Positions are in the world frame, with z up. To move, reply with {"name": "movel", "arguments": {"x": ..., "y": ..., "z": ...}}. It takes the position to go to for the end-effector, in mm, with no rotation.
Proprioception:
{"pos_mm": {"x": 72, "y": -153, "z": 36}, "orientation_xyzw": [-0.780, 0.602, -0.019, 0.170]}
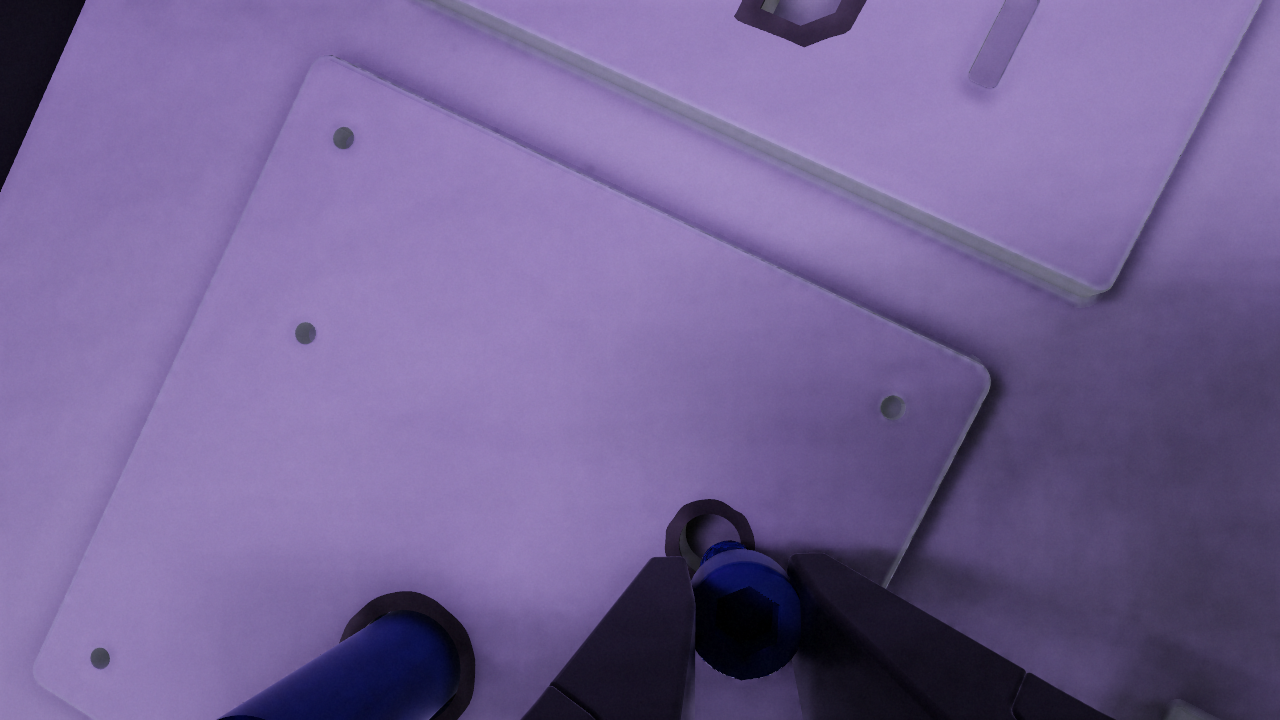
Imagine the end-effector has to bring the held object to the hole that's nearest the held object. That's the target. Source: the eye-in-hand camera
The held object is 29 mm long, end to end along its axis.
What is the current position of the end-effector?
{"x": 72, "y": -153, "z": 36}
